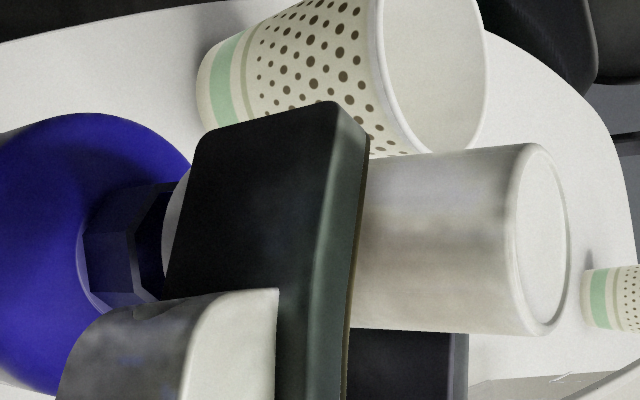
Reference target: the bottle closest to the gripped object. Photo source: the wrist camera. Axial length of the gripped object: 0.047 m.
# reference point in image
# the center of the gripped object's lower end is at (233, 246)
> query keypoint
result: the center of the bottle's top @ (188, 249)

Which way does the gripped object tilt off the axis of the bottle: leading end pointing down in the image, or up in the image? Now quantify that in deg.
up, 1°
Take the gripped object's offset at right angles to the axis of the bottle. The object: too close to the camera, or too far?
Too far
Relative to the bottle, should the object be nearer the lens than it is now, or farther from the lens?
Nearer
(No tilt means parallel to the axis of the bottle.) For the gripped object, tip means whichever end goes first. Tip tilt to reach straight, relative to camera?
4° away from the camera.
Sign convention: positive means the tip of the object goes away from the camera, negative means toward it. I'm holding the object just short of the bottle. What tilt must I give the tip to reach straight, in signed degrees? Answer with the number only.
4
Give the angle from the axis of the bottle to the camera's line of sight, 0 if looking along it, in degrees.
39°
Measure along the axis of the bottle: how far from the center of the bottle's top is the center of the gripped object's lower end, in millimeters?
8.3 mm
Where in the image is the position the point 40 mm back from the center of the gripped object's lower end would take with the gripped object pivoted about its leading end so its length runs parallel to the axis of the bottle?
(475, 234)
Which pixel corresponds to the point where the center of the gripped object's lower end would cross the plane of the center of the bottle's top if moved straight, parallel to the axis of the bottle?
(198, 248)
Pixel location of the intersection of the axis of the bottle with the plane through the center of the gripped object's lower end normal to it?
(223, 247)
